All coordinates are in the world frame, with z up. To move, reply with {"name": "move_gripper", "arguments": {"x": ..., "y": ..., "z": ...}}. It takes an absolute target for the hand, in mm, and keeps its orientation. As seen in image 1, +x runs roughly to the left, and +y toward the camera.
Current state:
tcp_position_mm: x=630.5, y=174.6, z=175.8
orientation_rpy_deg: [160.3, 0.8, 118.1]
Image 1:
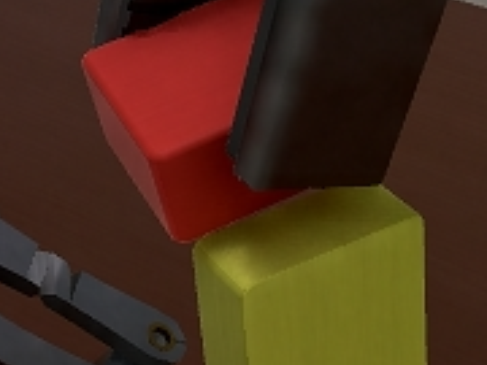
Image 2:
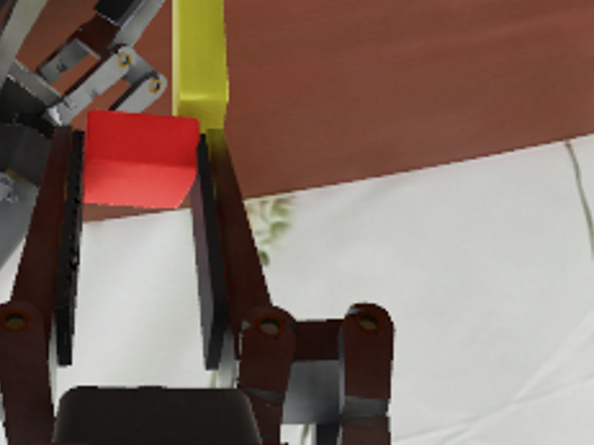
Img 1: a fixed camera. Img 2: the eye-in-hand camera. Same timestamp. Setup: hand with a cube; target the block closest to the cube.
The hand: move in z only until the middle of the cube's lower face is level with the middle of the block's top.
{"name": "move_gripper", "arguments": {"x": 630.5, "y": 174.6, "z": 172.8}}
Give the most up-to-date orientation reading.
[160.3, 0.8, 118.1]
